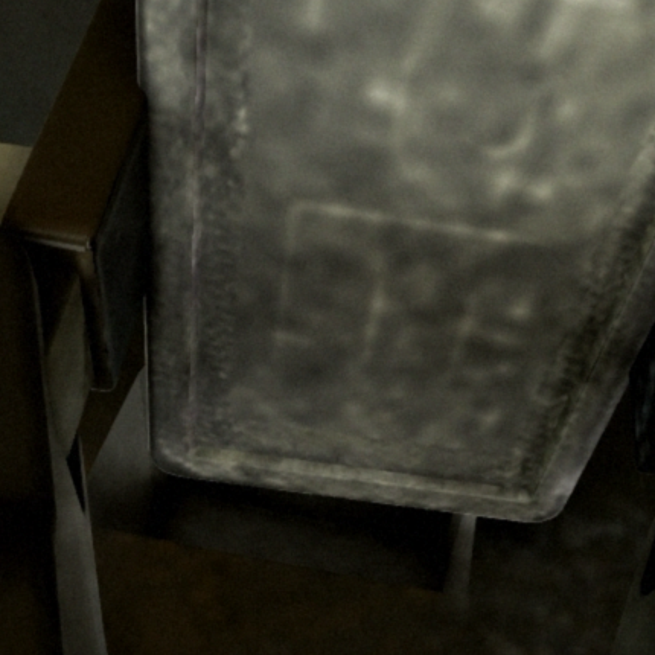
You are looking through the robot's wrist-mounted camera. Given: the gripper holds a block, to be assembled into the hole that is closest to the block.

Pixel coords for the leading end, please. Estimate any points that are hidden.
(363, 412)
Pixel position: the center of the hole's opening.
(293, 462)
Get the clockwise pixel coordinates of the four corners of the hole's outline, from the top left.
(151, 346), (488, 411), (466, 602), (65, 520)
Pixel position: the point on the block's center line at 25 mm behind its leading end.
(396, 265)
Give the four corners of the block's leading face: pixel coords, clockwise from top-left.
(203, 306), (533, 359), (548, 534), (155, 477)
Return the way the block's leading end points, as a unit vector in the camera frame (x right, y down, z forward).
[-0.16, 0.66, 0.73]
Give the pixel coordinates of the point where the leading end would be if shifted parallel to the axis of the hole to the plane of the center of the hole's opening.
(357, 455)
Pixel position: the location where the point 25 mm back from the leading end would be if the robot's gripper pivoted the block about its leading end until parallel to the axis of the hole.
(384, 263)
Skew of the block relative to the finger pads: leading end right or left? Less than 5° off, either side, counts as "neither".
neither
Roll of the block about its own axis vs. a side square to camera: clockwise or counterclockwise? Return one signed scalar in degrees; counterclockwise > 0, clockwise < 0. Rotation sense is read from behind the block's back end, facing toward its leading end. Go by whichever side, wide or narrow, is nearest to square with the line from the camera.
+5
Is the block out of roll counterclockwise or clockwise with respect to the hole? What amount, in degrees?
6° counterclockwise
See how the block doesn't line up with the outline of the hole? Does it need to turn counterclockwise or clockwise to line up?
clockwise
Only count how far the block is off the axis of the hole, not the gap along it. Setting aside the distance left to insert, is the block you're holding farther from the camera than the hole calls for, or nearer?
Farther
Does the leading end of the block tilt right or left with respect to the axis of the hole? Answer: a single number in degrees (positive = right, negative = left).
-3
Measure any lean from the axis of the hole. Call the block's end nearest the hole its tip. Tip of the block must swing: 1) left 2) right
2
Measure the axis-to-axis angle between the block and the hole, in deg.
3
